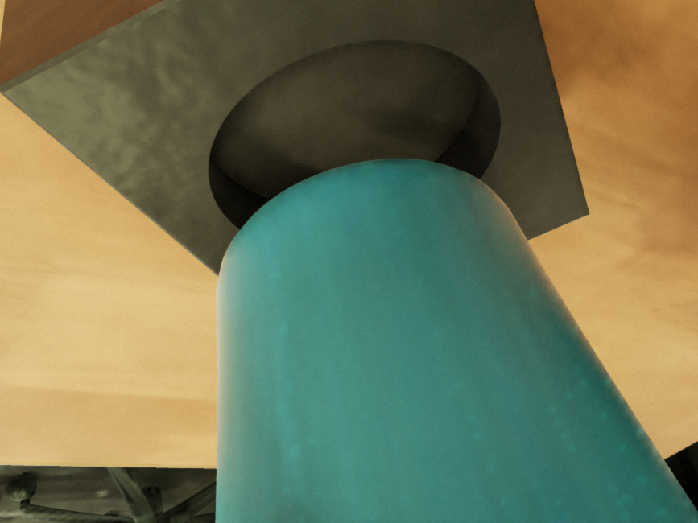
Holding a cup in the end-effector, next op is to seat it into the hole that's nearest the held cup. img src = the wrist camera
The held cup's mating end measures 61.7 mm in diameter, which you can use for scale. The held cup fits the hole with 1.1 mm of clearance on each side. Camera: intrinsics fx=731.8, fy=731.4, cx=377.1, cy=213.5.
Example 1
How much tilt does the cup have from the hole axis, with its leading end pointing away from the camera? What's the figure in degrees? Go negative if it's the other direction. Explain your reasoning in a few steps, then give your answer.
If it were straight, the cup would be seen about 55° from end-on
It's seen about 55° from end-on
Its back end leans 55 - 55 = 0°
=> 0

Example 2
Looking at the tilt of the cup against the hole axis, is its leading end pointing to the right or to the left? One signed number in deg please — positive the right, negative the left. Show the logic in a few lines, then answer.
Leading end at [362, 245]
50 mm back along its center line: [430, 487]
If it were straight, that would be at [431, 486]
The difference has a component of 1.6 px to the left
At about 6.12 px/mm, that's 1.6 / 6.12 = 0.3 mm
Its back end leans asin(0.3 / 50) = 0° that way
=> 0

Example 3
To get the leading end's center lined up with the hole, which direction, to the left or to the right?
right

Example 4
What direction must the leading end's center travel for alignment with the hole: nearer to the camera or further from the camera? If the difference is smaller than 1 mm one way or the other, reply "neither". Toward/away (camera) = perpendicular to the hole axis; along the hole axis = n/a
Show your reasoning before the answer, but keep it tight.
Leading end at [362, 245], hole at [359, 161]
Gap along the axis ≈ 18.8 mm
Pushed straight in, it lands at [343, 178]
Its miss has a component of 11.7 px further from the camera
Scale that way ≈ 3.03 px/mm
Offset = 11.7 / 3.03 = 3.9 mm
=> nearer

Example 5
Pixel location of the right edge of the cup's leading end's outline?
[488, 208]

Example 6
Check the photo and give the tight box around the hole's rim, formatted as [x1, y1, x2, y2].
[208, 39, 500, 252]

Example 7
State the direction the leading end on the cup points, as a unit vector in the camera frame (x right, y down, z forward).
[-0.23, -0.76, 0.60]

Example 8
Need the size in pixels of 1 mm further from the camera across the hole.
3.1

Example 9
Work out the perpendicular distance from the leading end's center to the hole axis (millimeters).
5.9 mm
